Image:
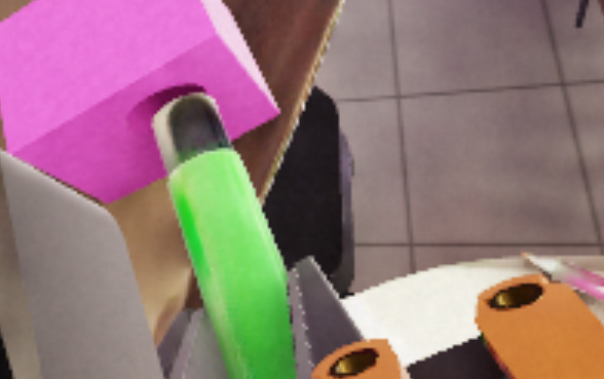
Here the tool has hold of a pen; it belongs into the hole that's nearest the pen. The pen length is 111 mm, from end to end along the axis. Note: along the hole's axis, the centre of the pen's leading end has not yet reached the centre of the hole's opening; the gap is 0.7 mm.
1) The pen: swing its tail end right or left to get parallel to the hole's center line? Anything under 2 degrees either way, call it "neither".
neither
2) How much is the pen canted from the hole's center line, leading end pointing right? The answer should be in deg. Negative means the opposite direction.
1
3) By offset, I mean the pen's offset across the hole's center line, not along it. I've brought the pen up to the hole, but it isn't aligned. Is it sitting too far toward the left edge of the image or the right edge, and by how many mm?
The right edge, 4 mm
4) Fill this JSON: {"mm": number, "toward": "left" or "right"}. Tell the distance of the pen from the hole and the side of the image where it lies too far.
{"mm": 4, "toward": "right"}
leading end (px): [181, 108]
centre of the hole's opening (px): [166, 109]
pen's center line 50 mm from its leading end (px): [240, 274]
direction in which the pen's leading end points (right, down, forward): [-0.29, -0.75, 0.59]
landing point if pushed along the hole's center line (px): [180, 106]
